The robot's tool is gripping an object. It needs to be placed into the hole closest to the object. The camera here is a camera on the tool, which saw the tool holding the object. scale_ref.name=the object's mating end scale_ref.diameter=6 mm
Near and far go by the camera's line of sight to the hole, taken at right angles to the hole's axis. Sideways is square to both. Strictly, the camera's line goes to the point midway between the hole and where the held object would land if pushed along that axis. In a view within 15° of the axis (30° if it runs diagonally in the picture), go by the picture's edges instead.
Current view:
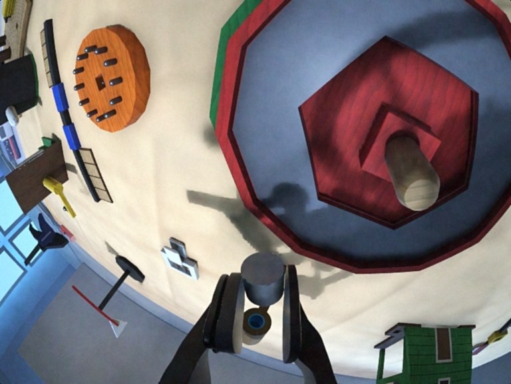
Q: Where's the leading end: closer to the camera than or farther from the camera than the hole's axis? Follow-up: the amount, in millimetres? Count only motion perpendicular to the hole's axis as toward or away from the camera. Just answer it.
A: Farther, 2.3 mm

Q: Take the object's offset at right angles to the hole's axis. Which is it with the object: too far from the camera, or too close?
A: Too far from the camera, 2.3 mm.

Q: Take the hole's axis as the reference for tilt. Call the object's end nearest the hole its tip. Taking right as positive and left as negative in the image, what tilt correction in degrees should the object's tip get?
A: -13.9°

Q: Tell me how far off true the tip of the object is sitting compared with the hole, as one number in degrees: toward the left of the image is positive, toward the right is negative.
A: -13.9°

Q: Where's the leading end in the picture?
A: [266, 305]

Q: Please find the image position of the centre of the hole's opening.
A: [256, 321]

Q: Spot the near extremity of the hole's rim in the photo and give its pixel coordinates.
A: [253, 327]

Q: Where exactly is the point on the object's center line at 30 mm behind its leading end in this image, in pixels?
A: [263, 276]

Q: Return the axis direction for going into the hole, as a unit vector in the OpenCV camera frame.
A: [-0.13, 0.76, 0.63]

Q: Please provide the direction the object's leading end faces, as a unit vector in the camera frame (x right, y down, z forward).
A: [0.08, 0.83, 0.54]

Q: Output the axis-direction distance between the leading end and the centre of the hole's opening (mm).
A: 28.8 mm

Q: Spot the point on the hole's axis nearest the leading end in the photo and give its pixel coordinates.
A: [263, 307]

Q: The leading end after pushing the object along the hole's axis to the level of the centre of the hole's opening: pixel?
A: [259, 319]

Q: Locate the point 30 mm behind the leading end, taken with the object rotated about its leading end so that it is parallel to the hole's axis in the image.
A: [277, 282]
